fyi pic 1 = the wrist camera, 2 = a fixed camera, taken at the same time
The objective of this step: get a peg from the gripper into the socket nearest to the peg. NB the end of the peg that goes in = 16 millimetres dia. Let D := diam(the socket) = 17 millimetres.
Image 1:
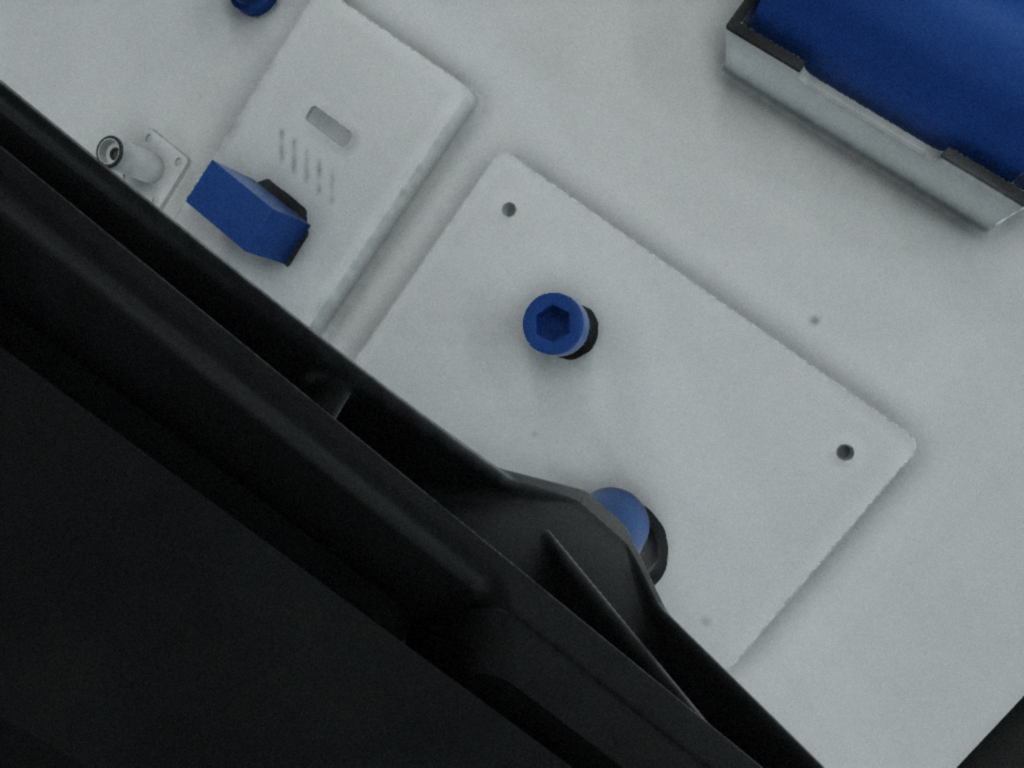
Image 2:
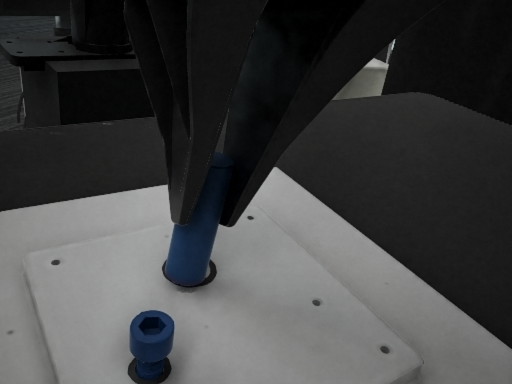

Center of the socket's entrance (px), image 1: (618, 547)
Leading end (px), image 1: (613, 522)
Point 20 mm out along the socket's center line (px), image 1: (605, 567)
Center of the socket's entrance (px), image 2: (189, 268)
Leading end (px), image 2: (185, 273)
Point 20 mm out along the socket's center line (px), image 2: (193, 228)
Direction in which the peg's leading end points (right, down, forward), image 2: [-0.25, 0.88, 0.39]
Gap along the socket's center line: 2.0 mm
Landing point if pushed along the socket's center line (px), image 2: (184, 277)
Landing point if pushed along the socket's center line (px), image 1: (614, 520)
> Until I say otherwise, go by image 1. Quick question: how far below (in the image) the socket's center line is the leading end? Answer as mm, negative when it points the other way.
-5.8
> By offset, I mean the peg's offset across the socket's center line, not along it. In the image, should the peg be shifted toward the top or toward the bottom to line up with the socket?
Toward the bottom
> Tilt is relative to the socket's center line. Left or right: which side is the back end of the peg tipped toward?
Left
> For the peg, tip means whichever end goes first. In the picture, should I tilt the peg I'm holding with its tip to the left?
Yes
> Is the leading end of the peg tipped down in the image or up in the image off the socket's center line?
Up
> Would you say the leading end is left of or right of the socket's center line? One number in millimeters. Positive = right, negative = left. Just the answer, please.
-0.9
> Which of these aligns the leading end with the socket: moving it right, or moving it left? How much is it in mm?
Right, 0.9 mm
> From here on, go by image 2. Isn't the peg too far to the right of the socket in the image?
No
